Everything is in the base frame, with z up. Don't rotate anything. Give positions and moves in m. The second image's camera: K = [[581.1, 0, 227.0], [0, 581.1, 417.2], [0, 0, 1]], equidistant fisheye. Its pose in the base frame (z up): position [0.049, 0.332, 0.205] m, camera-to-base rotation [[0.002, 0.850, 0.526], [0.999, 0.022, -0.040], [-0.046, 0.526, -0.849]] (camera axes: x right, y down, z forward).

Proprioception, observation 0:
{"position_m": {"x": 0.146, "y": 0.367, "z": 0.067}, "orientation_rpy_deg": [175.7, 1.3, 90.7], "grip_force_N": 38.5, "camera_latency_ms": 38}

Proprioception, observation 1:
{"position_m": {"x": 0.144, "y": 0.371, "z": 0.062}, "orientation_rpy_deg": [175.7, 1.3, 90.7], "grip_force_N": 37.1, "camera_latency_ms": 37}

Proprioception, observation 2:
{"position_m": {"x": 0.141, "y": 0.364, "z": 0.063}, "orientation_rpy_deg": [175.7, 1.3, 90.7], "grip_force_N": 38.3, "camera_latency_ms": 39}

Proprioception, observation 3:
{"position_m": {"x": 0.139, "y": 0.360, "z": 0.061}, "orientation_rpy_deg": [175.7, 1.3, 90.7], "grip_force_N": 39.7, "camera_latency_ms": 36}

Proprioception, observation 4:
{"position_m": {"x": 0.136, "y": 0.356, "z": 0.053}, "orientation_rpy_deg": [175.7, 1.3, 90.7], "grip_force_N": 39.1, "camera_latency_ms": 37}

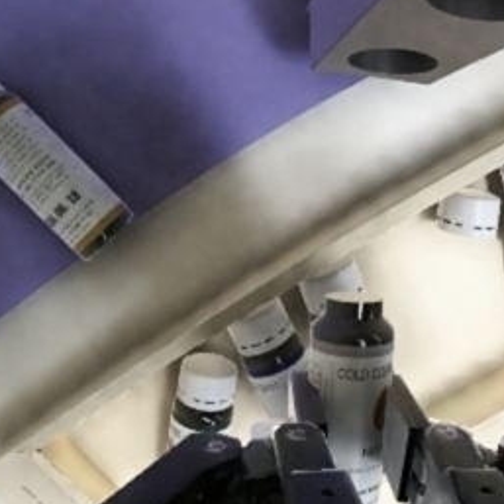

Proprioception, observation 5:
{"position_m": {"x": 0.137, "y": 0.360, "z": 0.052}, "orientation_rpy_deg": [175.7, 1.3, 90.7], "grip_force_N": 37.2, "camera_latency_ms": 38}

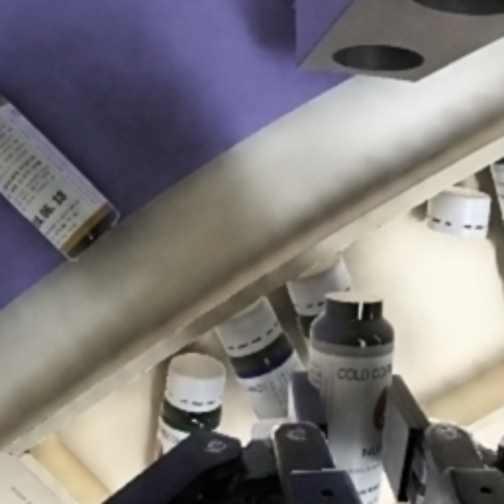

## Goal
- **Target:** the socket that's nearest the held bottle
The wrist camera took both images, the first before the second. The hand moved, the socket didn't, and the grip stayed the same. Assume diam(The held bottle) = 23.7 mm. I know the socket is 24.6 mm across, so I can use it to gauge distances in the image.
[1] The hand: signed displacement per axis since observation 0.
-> {"x": -0.009, "y": -0.007, "z": -0.015}
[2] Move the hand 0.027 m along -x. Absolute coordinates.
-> {"x": 0.110, "y": 0.360, "z": 0.052}
